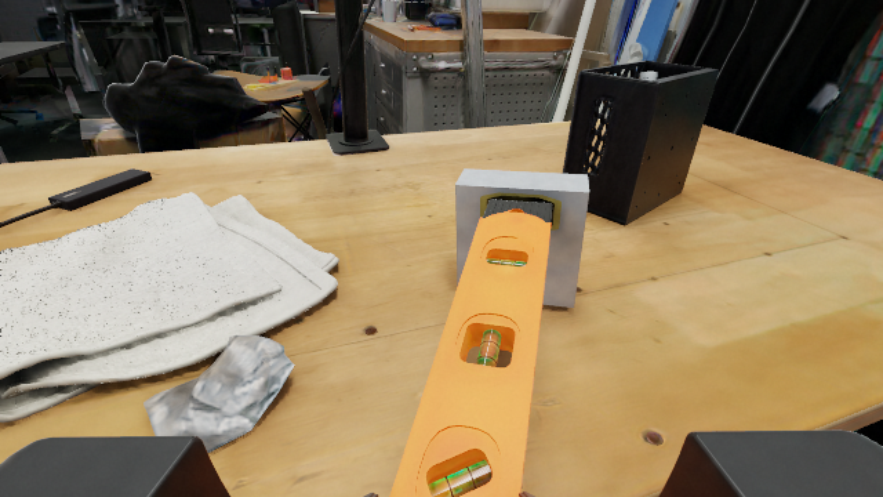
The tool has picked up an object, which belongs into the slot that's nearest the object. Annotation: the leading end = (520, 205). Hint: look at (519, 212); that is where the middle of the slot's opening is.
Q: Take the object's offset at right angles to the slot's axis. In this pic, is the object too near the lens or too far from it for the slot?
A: Too near

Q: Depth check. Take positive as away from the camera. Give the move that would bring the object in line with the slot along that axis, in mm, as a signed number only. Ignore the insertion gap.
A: +6.0

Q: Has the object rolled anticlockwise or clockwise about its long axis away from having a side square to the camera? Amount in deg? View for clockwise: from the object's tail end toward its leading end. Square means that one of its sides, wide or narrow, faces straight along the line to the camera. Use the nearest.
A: anticlockwise, 9 degrees

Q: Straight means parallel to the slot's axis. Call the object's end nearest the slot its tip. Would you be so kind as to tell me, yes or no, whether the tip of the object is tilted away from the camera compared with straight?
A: No

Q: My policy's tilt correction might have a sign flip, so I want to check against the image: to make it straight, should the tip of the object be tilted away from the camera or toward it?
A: The tip should be tilted away from the camera.
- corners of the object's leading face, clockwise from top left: (489, 198), (552, 202), (551, 213), (489, 209)
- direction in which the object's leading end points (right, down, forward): [0.25, -0.62, 0.75]
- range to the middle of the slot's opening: 29.9 cm
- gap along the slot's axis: 3.9 mm
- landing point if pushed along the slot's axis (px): (520, 203)
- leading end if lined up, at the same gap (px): (518, 214)
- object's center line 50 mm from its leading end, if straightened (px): (512, 242)
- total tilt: 10 degrees
